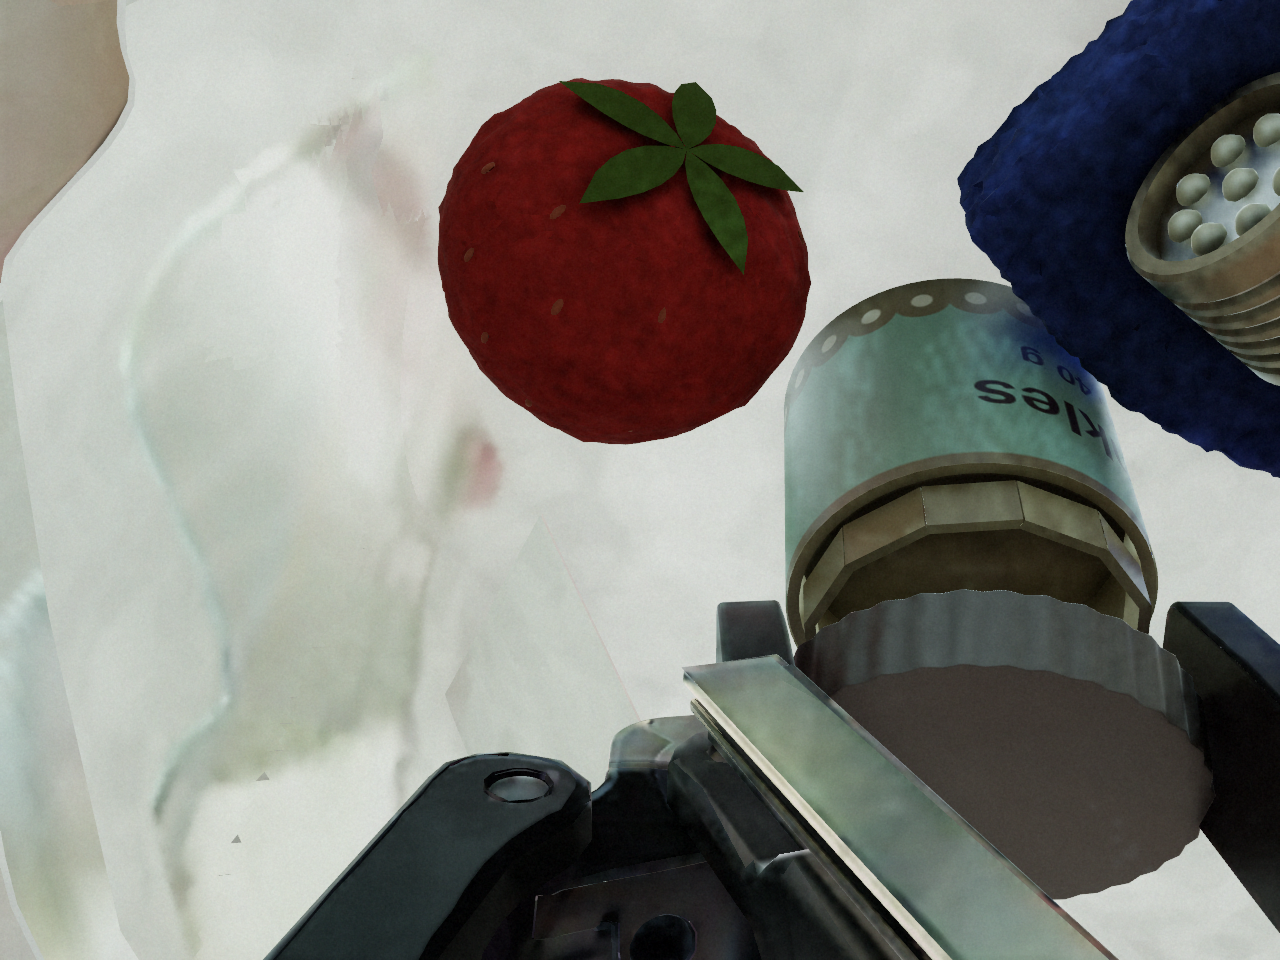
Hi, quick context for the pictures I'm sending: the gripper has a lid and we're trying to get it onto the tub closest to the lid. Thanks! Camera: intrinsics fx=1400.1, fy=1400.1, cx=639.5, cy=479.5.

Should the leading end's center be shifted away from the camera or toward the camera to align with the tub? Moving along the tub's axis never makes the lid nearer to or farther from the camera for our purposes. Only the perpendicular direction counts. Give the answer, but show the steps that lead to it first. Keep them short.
Leading end at (979, 723), tub at (974, 648)
Gap along the axis ≈ 13.6 mm
Pushed straight on, it lands at (967, 638)
Its miss has a component of 10.9 px toward the camera
Scale that way ≈ 5.58 px/mm
Offset = 10.9 / 5.58 = 2.0 mm
So: away
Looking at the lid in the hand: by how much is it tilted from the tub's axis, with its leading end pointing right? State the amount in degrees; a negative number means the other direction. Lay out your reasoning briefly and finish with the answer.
Leading end at (979, 723)
10 mm back along its center line: (981, 798)
If it were straight, that would be at (989, 793)
The difference has a component of 9.5 px left
At about 9.24 px/mm, that's 9.5 / 9.24 = 1.0 mm
Its rear end leans asin(1.0 / 10) = 6° that way, so its leading end points right
So: 6
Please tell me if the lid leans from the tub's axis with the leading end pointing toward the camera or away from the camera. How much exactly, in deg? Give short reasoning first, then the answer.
Leading end at (979, 723)
10 mm back along its center line: (981, 798)
If it were straight, that would be at (989, 793)
The difference has a component of 4.9 px away from the camera
At about 5.63 px/mm, that's 4.9 / 5.63 = 0.9 mm
Its rear end leans asin(0.9 / 10) = 5° that way, so its leading end points toward the camera
So: toward, 5°
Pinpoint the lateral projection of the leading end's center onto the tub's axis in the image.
(987, 733)
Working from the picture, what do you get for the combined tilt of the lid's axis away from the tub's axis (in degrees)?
8°
